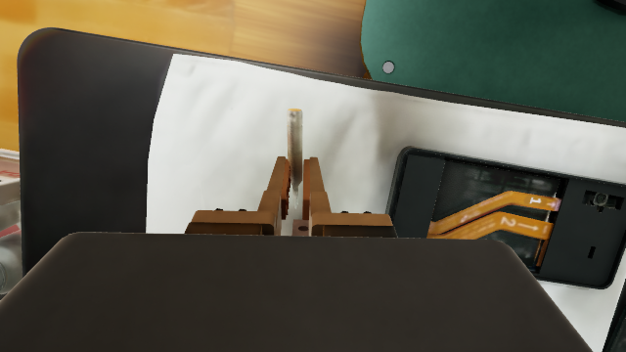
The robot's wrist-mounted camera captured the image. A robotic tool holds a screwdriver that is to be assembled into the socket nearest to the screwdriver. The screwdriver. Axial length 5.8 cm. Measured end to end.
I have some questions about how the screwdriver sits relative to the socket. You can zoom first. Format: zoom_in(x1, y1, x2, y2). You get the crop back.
zoom_in(210, 140, 400, 330)
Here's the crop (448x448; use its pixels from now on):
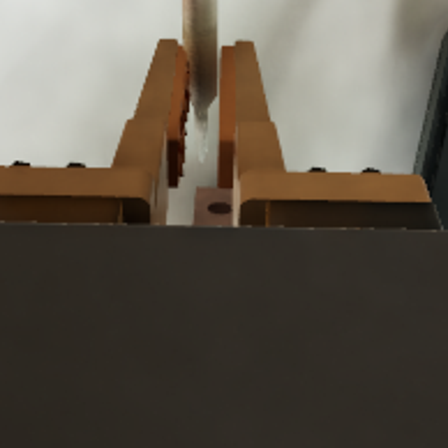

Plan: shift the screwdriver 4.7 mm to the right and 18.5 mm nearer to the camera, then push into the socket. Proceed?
No. That move goes the wrong way. Tilt the screwdriver's rear end 5 deg nearer to the camera, pivoting on its leading end. Move the screwdriver 4.7 mm to the right and 18.5 mm further from the camera. Then push it straight in.

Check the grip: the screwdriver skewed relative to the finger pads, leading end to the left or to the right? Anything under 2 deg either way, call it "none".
none

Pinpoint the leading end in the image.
(201, 161)

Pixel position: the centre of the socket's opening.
(220, 208)

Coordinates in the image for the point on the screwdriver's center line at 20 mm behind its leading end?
(200, 90)

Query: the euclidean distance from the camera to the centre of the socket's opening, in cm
21.2 cm

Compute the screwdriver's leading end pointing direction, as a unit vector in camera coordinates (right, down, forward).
[-0.02, 0.86, 0.51]

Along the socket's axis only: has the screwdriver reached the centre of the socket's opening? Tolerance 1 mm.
no

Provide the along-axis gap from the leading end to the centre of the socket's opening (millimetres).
34.2

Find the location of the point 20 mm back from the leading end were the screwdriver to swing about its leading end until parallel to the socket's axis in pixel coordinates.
(200, 94)

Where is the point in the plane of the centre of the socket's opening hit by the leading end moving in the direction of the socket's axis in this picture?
(203, 258)

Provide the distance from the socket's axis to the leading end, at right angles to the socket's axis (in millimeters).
19.0
